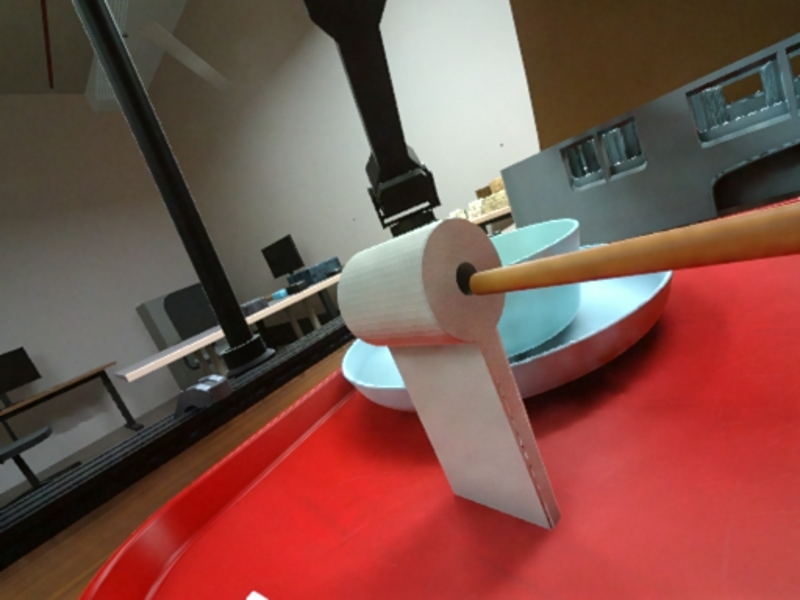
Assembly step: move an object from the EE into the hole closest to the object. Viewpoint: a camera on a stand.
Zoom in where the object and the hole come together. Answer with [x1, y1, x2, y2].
[430, 190, 600, 360]
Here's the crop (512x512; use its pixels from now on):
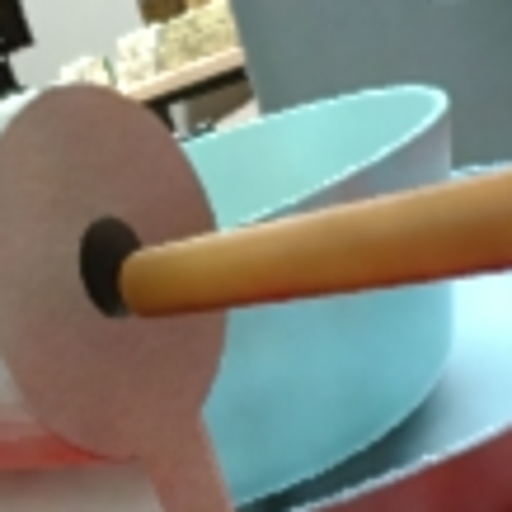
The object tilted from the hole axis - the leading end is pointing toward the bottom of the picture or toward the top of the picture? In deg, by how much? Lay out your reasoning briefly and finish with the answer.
Leading end at [135, 287]
10 mm back along its center line: [252, 266]
If it were straight, that would be at [251, 264]
The difference has a component of 1.8 px toward the bottom of the picture
At about 14.99 px/mm, that's 1.8 / 14.99 = 0.1 mm
Its back end leans asin(0.1 / 10) = 1° that way, so its leading end points toward the top of the picture
Final answer: 1° up
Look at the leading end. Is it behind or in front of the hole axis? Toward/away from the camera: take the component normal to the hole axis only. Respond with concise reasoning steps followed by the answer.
Leading end at [135, 287], hole at [114, 267]
Gap along the axis ≈ 2.4 mm
Pushed straight in, it lands at [111, 291]
Its miss has a component of 8.5 px toward the viewer
Scale that way ≈ 8.58 px/mm
Offset = 8.5 / 8.58 = 1.0 mm
Final answer: In front
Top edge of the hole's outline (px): [104, 215]
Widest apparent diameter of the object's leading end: 70 px
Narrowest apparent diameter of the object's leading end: 44 px
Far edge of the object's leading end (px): [157, 282]
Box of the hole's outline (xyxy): [78, 215, 148, 320]
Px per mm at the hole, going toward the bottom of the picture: 13.2
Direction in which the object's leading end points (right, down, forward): [-0.63, 0.11, 0.77]
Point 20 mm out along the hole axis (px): [359, 215]
